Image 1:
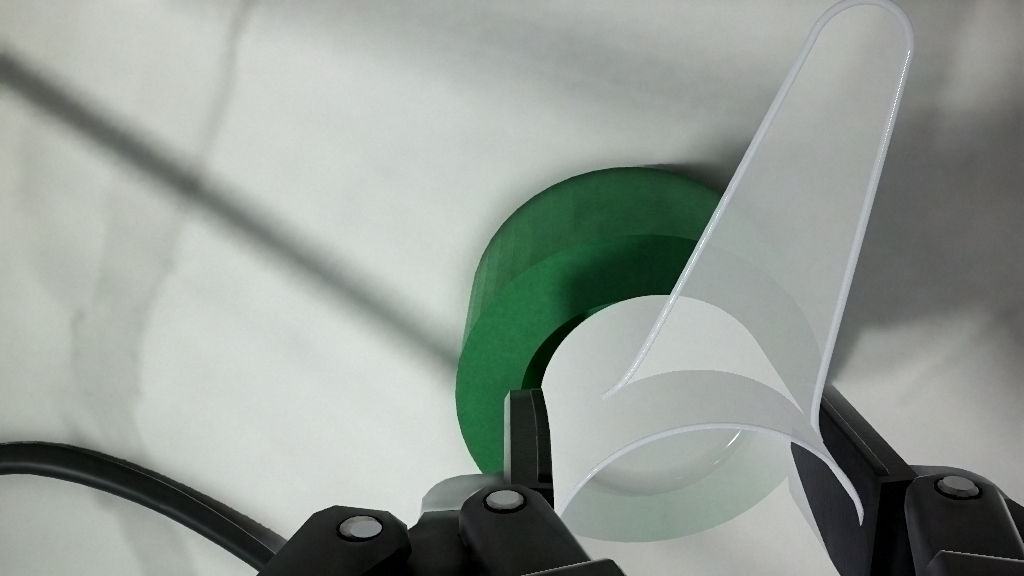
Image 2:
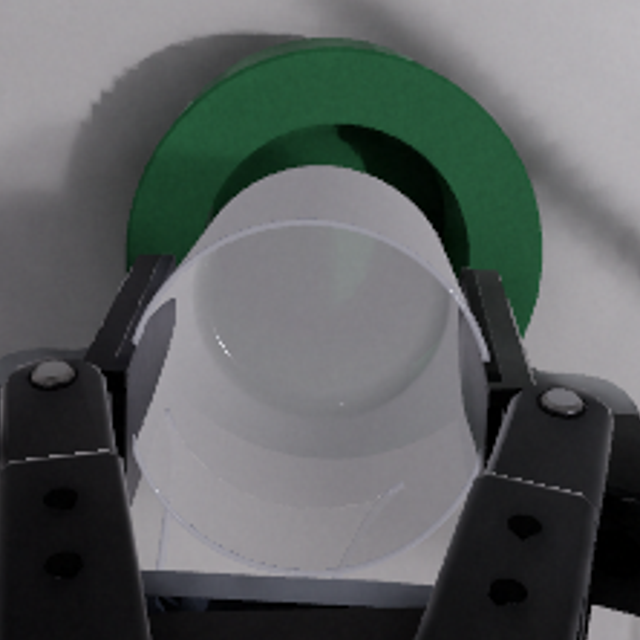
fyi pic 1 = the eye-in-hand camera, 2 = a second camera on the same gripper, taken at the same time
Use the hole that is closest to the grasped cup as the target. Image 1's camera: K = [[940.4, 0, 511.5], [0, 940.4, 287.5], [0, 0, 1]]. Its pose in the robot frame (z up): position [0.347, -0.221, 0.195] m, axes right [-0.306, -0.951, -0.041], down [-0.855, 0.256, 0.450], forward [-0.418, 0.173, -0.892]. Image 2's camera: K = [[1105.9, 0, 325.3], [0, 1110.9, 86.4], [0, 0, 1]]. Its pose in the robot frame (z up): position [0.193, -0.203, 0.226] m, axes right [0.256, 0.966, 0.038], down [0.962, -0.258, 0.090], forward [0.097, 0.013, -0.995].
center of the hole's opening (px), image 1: (637, 403)
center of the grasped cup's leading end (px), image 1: (652, 391)
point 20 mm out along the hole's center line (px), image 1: (646, 465)
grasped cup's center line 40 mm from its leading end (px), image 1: (694, 525)
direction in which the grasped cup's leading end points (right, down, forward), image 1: [-0.03, -0.42, 0.91]
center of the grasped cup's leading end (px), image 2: (321, 289)
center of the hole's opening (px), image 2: (335, 257)
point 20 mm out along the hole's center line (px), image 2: (341, 288)
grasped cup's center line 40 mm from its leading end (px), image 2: (310, 378)
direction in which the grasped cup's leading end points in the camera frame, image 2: [0.03, -0.12, 0.99]
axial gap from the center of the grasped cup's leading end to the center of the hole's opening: 3.0 mm
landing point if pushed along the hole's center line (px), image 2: (321, 284)
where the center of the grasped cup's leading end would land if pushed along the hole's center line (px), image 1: (650, 383)
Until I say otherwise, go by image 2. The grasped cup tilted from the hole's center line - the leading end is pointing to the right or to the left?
right
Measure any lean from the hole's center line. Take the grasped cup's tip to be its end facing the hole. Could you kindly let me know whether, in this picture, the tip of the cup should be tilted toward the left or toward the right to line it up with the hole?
The tip should be tilted toward the left.
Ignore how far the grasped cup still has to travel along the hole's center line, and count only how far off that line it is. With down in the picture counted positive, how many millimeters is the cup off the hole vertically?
4.7 mm
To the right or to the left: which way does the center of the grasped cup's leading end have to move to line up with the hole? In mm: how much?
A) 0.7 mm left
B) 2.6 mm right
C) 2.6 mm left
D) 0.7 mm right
B
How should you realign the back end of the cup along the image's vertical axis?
Tilt it up
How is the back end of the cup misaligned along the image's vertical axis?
Tilted down
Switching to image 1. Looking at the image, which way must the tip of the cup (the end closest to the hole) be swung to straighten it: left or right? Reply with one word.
right
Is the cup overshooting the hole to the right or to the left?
right
